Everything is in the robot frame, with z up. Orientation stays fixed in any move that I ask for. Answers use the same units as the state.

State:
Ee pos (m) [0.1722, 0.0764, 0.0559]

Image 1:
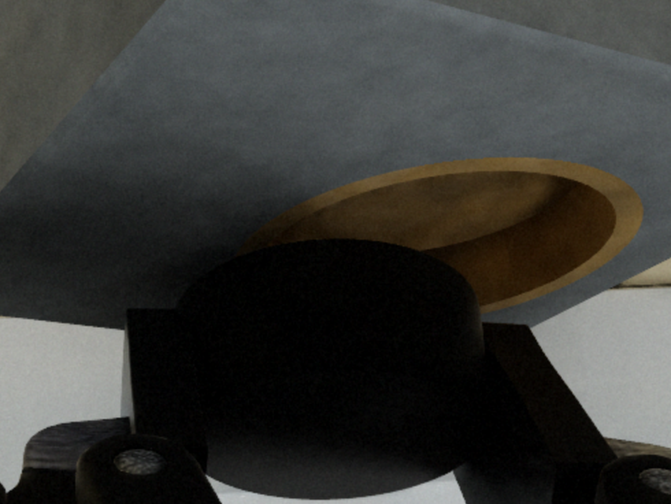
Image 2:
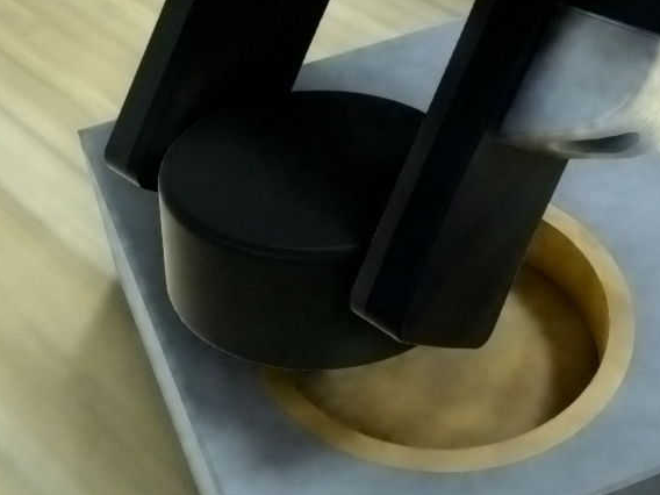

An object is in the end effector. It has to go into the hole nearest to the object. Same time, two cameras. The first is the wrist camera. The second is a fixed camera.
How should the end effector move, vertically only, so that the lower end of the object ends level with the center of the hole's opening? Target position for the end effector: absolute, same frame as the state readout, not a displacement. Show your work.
Now at [0.1722, 0.0764, 0.0559]
Move by [0.0000, 0.0000, -0.0050]
x: 0.1722 + 0.0000 = 0.1722
y: 0.0764 + 0.0000 = 0.0764
z: 0.0559 - 0.0050 = 0.0509
Answer: [0.1722, 0.0764, 0.0509]
